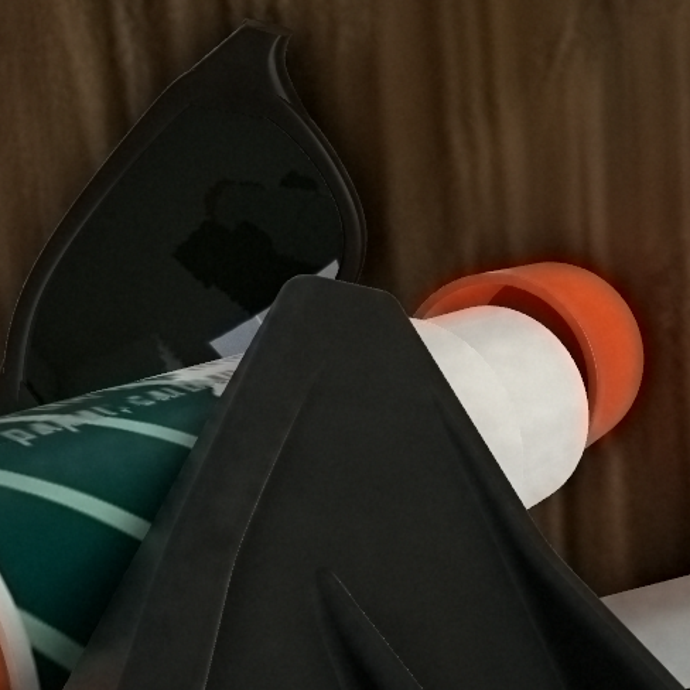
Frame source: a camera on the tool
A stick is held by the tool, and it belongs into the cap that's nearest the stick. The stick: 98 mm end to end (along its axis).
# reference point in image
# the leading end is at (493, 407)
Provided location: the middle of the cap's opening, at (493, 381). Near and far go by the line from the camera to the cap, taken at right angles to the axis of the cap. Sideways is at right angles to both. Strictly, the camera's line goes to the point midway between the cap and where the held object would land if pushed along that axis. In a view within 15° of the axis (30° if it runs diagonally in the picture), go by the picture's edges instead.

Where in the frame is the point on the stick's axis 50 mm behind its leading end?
(206, 533)
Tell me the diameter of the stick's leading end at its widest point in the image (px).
206 px
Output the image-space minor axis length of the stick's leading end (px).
177 px
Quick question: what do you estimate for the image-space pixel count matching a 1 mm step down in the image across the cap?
8.1
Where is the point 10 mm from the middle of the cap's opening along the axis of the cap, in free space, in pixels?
(463, 394)
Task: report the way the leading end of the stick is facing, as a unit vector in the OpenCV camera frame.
[0.47, -0.14, 0.87]
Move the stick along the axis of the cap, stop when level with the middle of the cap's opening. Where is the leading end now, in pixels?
(524, 392)
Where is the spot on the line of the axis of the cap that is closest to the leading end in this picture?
(461, 395)
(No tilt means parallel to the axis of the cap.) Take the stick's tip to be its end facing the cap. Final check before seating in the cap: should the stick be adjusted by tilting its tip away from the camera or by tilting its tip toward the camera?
It should be adjusted by tilting its tip 7° away from the camera.
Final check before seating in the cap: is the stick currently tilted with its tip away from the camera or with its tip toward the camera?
It is tilted with its tip 7° toward the camera.
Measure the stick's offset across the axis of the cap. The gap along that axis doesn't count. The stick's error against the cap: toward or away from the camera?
Toward
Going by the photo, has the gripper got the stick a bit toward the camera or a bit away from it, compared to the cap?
A bit toward the camera, 3.0 mm.
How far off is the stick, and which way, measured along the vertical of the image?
2.9 mm toward the bottom
